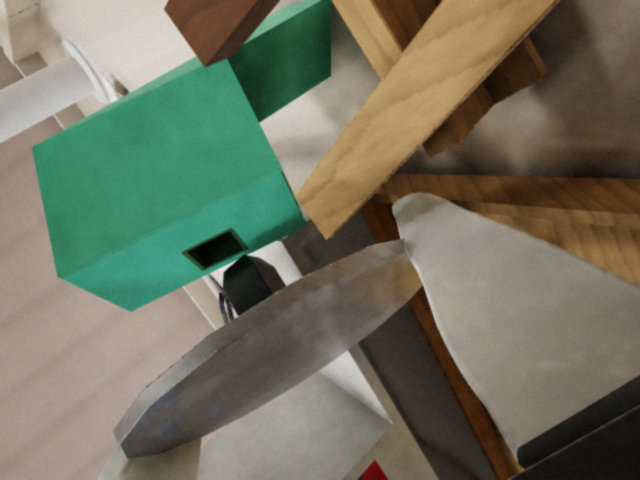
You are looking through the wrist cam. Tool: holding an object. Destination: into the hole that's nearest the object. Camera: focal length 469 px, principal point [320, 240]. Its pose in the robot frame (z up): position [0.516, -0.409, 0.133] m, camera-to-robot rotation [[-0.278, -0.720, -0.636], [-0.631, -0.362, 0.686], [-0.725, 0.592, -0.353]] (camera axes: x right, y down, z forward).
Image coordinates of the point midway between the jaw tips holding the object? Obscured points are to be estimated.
[293, 314]
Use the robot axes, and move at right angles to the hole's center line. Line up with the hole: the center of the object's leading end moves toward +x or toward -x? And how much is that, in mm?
5.0 mm +x
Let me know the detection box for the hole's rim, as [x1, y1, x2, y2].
[186, 231, 244, 268]
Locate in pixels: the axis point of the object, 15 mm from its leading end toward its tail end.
[272, 316]
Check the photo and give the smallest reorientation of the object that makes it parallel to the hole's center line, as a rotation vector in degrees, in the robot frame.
[-7, 5, 3]
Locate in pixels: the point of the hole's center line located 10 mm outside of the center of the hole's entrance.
[230, 287]
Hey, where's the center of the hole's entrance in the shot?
[216, 250]
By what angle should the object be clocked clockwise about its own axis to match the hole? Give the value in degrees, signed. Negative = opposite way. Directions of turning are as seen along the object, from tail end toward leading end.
19.1
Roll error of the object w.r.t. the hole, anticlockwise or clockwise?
anticlockwise
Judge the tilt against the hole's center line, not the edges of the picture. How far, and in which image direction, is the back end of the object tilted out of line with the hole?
8.2° to the right
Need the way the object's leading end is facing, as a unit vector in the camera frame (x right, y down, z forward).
[-0.53, -0.77, 0.35]
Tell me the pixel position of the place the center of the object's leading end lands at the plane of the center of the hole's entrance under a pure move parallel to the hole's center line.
[236, 253]
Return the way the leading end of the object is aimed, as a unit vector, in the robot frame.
[0.48, 0.85, -0.20]
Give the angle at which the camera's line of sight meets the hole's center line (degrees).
60.8
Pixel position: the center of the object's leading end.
[241, 264]
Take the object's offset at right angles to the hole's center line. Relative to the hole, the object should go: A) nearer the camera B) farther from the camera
A
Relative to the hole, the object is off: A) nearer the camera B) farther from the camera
B
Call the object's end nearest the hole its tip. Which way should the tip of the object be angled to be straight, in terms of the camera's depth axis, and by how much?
Away from the camera, 3.0°
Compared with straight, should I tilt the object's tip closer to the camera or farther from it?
Farther from the camera.
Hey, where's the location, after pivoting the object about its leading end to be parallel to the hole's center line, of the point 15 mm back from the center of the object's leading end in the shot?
[263, 319]
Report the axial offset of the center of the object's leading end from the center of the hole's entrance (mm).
3.2
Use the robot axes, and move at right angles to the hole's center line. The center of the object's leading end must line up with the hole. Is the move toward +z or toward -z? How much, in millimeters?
4.0 mm +z
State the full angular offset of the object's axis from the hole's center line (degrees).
8.7
